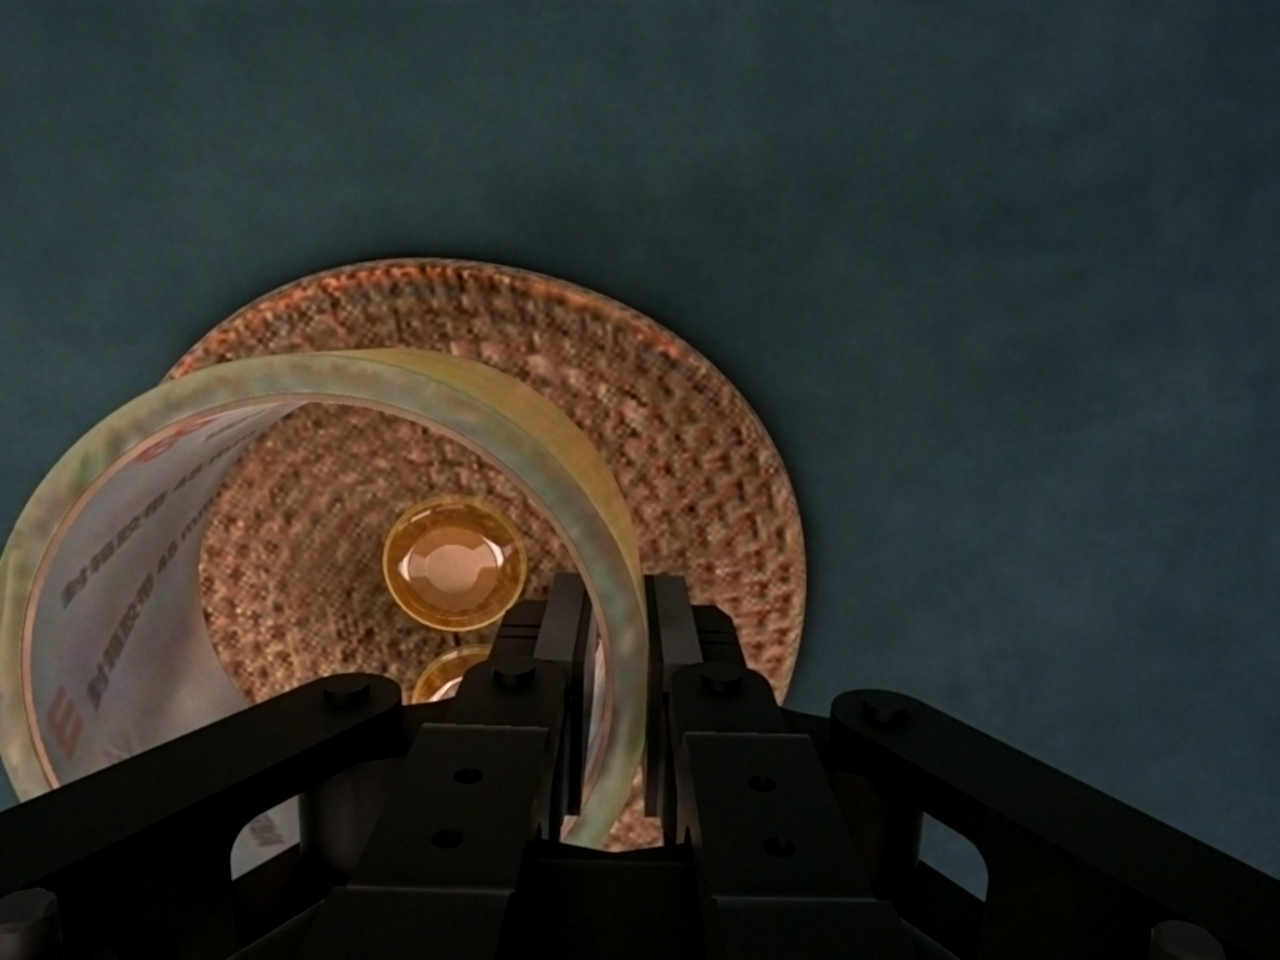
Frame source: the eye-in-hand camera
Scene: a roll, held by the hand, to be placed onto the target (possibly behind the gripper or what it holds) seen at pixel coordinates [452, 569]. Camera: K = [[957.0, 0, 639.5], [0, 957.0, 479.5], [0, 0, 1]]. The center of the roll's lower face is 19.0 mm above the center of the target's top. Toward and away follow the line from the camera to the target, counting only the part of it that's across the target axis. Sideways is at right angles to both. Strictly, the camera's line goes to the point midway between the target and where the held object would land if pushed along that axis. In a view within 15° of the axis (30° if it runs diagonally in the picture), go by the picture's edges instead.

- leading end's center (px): (405, 585)
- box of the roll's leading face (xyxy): [166, 349, 639, 805]
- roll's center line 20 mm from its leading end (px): (379, 616)
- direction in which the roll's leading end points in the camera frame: [-0.02, -0.15, 0.99]
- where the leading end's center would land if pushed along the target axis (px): (423, 553)
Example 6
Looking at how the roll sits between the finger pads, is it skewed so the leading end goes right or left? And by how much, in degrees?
0.5 degrees left
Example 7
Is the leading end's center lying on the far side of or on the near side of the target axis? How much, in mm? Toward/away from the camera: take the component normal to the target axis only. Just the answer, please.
0.6 mm to the near side
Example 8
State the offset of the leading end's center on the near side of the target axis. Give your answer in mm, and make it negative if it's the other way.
0.6
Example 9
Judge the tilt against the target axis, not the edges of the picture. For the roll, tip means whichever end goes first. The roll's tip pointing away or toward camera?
away
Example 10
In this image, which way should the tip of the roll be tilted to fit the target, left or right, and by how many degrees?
Left, 3.7 degrees
